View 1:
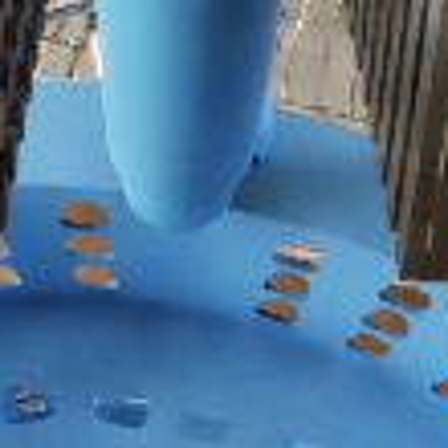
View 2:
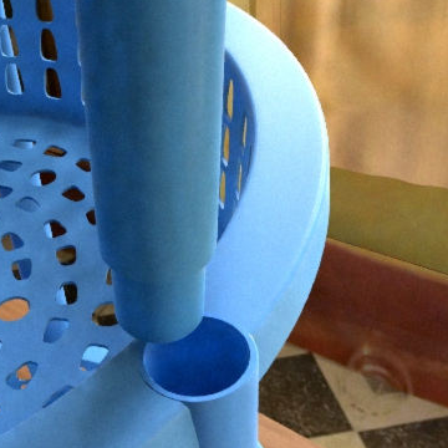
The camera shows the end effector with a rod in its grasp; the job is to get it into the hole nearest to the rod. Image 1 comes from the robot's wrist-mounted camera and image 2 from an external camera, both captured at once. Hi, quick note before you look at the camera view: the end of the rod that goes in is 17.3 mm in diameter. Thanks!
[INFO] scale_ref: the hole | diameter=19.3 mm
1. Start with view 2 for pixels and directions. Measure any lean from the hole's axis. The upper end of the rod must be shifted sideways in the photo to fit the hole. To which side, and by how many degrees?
Left, 4°
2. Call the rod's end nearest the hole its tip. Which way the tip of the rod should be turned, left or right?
It should be turned to the right.
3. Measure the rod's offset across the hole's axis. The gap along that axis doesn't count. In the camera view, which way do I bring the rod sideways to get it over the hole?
To the right
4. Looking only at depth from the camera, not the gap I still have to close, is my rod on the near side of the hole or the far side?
It's on the far side.
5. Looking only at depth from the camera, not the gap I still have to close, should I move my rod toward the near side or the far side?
Toward the near side.
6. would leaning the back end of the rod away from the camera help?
yes
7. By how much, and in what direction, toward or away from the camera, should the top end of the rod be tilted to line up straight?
4° away from the camera
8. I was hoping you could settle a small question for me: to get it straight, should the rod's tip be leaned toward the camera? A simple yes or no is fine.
Yes
